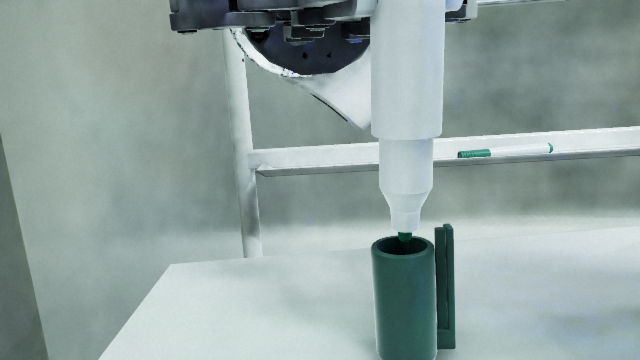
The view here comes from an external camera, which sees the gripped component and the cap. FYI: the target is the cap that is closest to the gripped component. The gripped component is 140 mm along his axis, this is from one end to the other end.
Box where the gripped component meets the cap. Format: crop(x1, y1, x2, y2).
crop(330, 100, 500, 270)
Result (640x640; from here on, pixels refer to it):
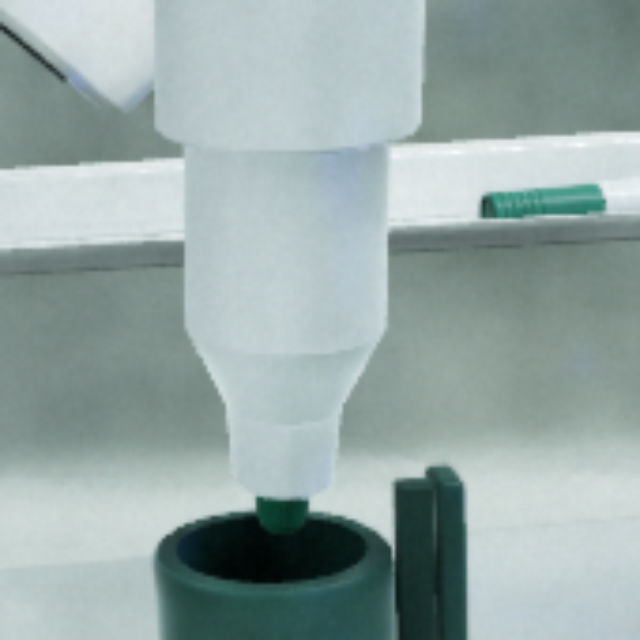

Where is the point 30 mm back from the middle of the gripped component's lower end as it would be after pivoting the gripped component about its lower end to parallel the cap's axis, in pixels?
(270, 118)

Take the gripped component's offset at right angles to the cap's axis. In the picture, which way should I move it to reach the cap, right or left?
left

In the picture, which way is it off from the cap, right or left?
right

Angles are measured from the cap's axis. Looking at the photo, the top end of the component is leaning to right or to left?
right

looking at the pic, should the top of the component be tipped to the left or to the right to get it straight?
left

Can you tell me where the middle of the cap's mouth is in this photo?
(270, 548)

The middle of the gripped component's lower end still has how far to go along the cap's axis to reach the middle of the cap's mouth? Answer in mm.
2.0 mm

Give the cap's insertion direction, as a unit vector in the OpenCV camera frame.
[0.07, 0.97, 0.22]

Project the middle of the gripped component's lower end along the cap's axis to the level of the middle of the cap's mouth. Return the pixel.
(283, 557)

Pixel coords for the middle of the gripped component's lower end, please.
(282, 531)

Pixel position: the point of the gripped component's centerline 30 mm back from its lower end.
(285, 124)

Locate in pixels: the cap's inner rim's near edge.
(271, 584)

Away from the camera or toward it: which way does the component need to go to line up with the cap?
away

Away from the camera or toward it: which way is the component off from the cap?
toward

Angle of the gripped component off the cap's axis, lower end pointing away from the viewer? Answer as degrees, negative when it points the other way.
5.1

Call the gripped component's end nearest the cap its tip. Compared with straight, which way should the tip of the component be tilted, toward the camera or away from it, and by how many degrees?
Toward the camera, 5.1°

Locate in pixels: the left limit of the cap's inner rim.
(175, 549)

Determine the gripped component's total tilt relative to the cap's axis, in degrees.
5.4°
